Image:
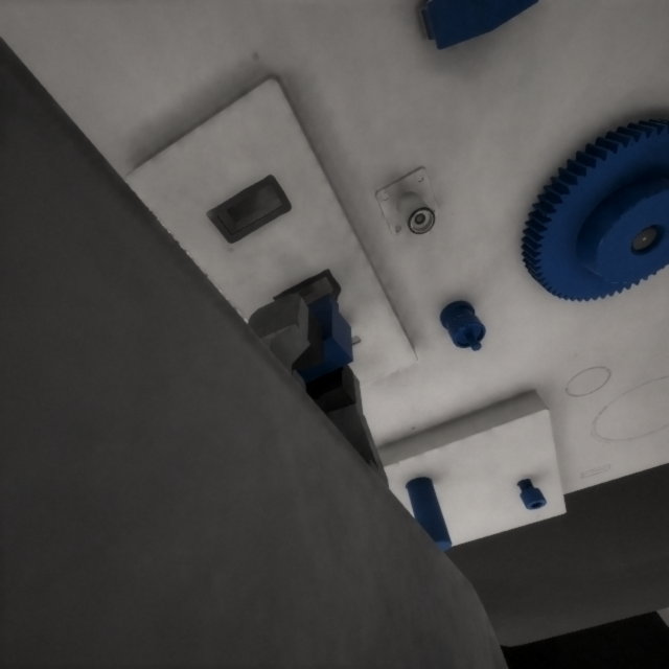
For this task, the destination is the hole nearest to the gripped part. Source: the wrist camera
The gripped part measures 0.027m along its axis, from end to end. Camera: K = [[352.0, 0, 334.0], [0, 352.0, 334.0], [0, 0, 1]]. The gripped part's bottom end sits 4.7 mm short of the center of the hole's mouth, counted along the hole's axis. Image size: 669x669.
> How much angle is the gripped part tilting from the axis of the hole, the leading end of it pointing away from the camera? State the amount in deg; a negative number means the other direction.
-1

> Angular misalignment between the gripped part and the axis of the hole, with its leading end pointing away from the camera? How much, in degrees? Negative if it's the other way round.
-1

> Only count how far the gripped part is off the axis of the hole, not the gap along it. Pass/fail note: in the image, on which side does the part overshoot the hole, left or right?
Right

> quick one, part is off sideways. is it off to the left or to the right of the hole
to the right
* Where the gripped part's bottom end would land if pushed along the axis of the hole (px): (315, 303)
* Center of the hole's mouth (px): (310, 297)
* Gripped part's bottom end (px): (316, 310)

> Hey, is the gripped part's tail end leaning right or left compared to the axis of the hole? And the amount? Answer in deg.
5° left

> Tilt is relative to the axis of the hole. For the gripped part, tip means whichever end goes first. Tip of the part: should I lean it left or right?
Left.

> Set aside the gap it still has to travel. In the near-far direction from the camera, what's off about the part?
It's too far from the camera.

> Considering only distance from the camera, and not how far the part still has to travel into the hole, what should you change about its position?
Move it closer to the camera
